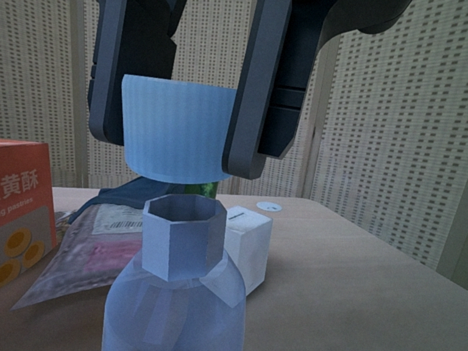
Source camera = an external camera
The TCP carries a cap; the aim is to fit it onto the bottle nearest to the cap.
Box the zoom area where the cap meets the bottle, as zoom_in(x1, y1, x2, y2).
zoom_in(60, 90, 280, 310)
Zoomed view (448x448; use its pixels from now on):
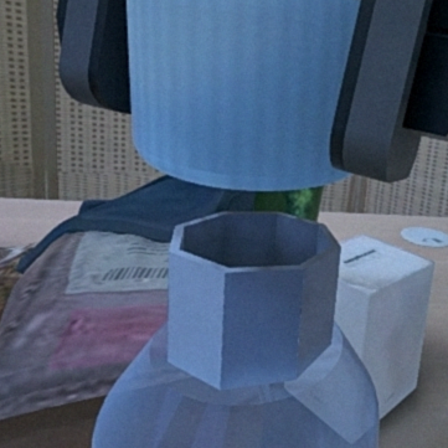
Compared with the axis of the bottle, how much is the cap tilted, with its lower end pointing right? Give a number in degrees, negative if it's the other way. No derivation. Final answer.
1
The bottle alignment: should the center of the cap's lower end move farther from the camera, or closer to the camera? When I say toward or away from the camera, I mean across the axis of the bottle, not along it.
farther
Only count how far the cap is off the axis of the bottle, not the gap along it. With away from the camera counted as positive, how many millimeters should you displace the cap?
3.6 mm
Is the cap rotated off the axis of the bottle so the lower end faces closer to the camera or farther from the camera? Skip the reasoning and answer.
farther
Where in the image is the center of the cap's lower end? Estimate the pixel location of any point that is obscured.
(259, 144)
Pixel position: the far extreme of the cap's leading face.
(261, 115)
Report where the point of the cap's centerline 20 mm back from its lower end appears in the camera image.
(264, 4)
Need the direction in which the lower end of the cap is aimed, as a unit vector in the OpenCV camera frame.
[-0.12, 0.92, 0.38]
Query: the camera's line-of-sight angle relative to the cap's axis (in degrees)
71°
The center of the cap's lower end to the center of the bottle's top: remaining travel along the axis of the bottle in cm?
1.62 cm
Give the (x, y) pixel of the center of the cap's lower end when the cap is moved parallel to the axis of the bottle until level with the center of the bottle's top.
(253, 244)
